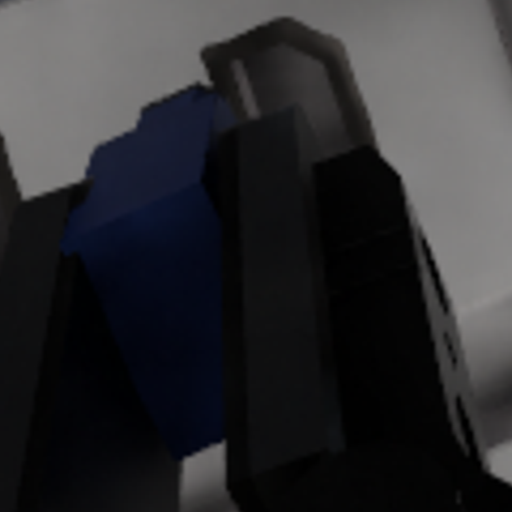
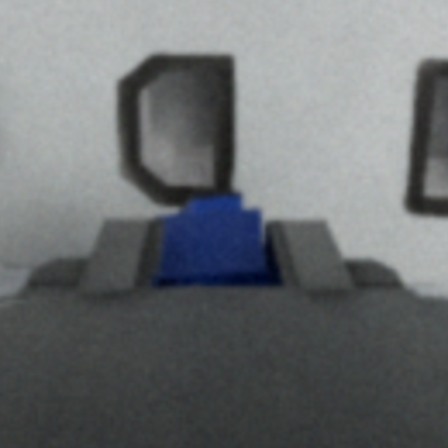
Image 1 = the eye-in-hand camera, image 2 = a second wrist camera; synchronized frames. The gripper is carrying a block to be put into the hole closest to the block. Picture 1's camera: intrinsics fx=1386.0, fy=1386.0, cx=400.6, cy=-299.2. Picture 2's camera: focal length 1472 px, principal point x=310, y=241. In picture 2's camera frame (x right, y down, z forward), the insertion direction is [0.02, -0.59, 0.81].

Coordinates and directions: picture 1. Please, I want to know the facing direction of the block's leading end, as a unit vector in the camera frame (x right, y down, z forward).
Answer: [-0.05, -0.15, 0.99]

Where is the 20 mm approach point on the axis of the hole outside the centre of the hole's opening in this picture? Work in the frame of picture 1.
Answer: x=293, y=179

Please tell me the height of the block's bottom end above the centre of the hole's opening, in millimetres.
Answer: 21.0

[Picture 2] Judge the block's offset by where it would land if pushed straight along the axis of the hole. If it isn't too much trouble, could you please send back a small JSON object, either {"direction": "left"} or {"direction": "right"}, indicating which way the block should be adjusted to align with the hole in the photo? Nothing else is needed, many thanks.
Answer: {"direction": "left"}

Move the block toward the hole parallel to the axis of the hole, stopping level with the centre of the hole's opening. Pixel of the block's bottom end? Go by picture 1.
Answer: x=230, y=110

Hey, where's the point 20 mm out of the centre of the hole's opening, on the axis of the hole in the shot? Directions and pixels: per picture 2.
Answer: x=162, y=218

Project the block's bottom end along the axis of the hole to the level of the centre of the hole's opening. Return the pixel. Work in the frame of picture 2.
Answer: x=225, y=161

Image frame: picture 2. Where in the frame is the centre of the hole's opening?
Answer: x=177, y=131

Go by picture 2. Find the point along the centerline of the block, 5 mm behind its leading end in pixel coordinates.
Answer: x=215, y=272

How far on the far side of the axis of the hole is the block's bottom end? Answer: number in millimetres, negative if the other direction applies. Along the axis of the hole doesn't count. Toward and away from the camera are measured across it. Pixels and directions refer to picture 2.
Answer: 3.6

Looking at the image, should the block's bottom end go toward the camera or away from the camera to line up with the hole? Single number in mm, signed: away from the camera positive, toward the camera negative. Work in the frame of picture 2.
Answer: -3.6

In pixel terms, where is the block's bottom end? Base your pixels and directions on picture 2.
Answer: x=214, y=254

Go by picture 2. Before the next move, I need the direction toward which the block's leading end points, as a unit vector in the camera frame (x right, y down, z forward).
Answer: [-0.06, -0.43, 0.90]

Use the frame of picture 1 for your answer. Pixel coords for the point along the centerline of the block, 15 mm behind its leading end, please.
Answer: x=201, y=246

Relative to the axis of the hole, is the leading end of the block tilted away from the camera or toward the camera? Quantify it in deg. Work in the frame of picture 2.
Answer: 11° away

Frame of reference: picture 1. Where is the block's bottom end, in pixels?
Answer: x=215, y=162

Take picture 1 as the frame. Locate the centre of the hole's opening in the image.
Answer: x=297, y=127
